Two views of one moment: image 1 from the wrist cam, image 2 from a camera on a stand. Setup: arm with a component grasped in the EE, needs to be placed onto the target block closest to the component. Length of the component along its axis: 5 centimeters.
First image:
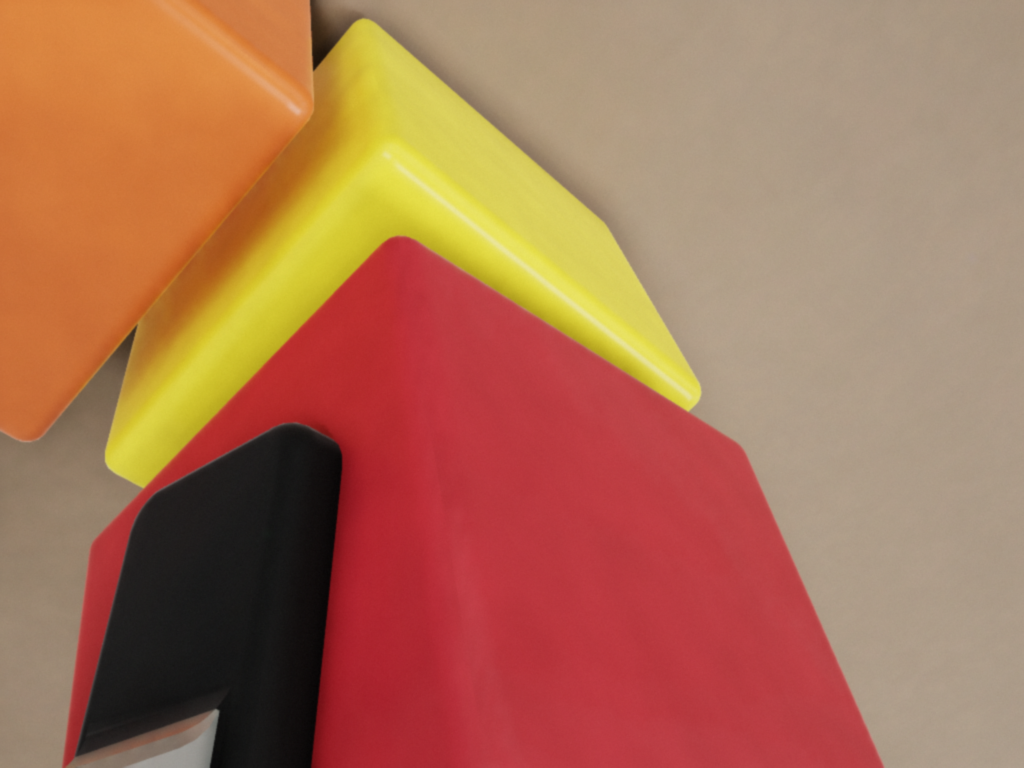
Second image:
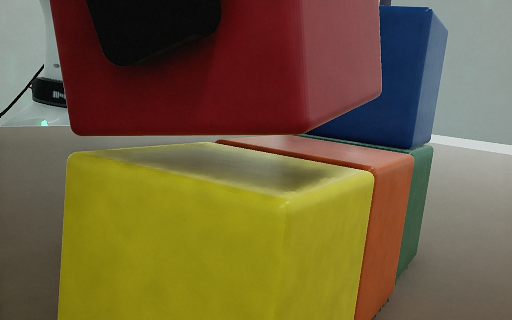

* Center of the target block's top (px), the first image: (415, 433)
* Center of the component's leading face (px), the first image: (426, 488)
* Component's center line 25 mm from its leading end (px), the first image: (460, 703)
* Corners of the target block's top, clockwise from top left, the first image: (388, 135), (712, 399), (434, 650), (95, 471)
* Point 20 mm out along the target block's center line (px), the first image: (434, 551)
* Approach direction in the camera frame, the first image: [-0.17, -0.53, 0.83]
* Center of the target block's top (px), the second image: (234, 162)
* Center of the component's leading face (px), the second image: (240, 115)
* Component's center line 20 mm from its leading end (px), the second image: (231, 19)
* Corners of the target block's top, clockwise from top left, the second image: (63, 150), (205, 140), (377, 171), (289, 202)
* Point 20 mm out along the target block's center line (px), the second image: (244, 69)
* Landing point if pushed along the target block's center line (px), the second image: (235, 162)
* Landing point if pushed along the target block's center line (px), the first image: (417, 433)
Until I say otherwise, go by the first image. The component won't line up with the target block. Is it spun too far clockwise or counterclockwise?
It's spun 2° too far counterclockwise.
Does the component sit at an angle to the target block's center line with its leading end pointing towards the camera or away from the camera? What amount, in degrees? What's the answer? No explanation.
Towards, 12 degrees
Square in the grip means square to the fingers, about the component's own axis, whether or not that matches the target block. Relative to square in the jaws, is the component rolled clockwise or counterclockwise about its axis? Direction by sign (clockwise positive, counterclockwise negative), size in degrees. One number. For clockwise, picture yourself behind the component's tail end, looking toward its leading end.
-5
